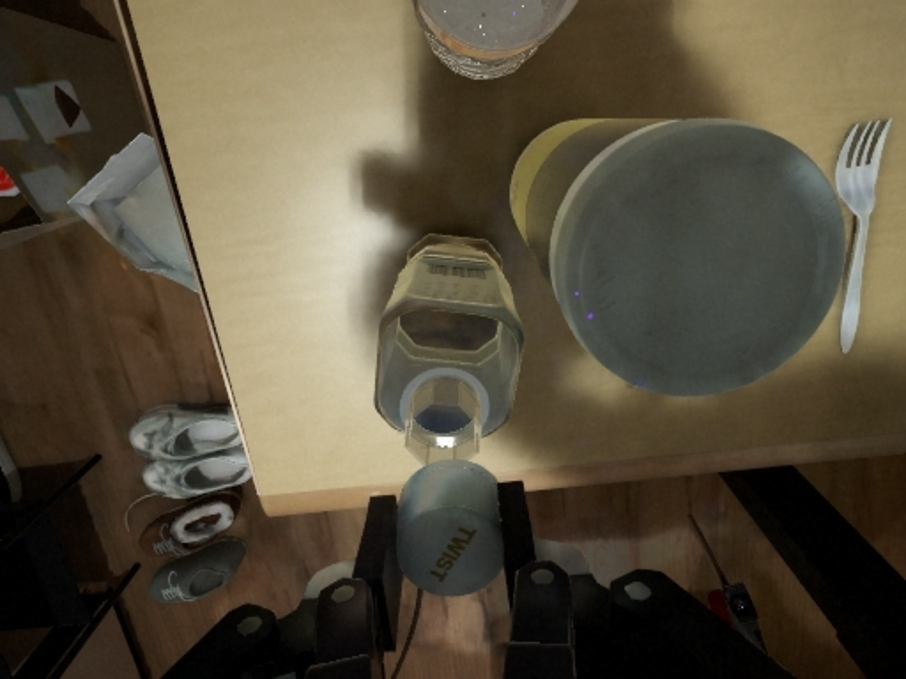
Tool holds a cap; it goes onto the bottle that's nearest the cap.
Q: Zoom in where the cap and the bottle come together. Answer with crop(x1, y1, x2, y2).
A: crop(330, 330, 560, 560)
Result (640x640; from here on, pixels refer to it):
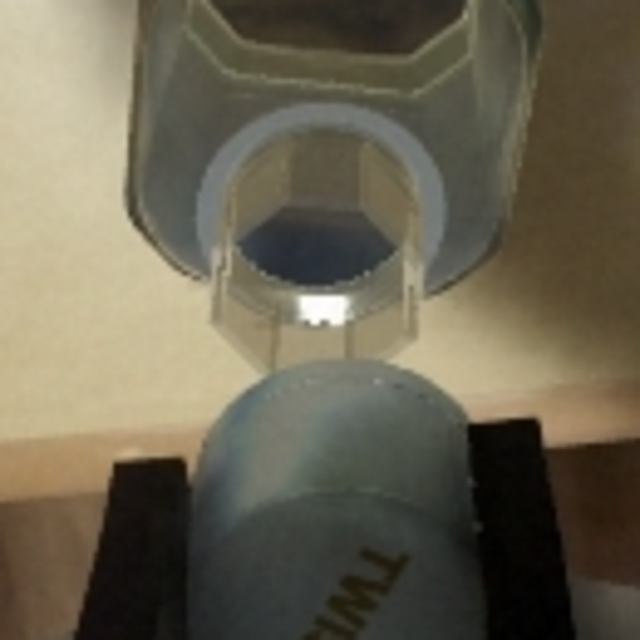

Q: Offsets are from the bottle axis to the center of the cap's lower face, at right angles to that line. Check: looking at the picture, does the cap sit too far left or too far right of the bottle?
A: Too far right

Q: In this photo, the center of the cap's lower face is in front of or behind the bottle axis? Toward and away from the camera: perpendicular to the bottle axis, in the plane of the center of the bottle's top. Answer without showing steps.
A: behind

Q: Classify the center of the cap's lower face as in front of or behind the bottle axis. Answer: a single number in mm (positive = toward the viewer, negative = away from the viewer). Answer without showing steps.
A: -10.3

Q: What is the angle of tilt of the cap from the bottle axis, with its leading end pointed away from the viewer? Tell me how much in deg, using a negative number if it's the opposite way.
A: 1

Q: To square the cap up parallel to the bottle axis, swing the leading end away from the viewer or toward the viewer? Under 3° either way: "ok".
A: ok
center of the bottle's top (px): [316, 294]
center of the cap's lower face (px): [341, 488]
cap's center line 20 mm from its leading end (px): [339, 611]
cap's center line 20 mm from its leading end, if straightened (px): [338, 613]
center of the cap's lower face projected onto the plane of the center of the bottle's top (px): [344, 372]
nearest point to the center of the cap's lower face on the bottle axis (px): [310, 403]
